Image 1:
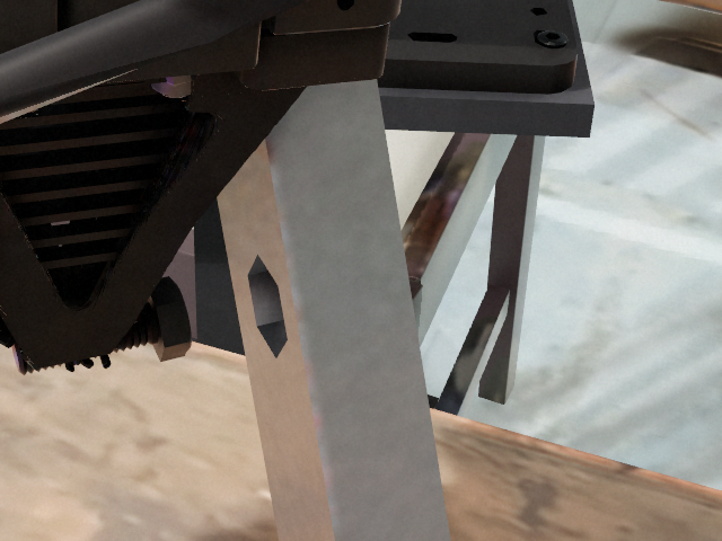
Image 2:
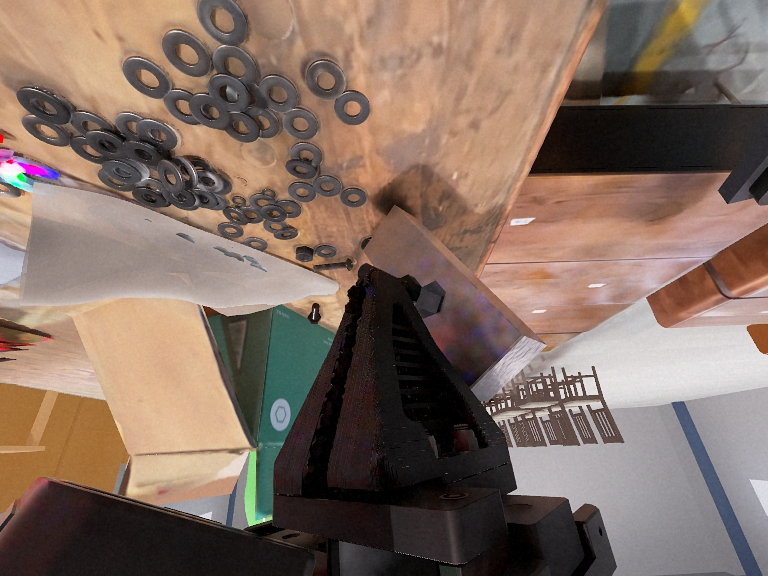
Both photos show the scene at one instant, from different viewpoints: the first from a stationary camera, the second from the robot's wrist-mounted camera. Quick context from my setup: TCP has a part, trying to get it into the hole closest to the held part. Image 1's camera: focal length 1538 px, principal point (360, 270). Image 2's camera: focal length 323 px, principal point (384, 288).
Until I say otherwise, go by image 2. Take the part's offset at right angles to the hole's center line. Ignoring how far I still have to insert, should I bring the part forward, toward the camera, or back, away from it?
I should bring it back.

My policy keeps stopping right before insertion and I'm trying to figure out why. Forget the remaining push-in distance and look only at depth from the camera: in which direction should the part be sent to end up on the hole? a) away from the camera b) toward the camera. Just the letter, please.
a

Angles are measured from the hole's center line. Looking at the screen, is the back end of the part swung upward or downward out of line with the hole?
upward

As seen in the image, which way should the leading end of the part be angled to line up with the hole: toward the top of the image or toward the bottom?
top

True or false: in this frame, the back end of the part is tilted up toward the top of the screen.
True
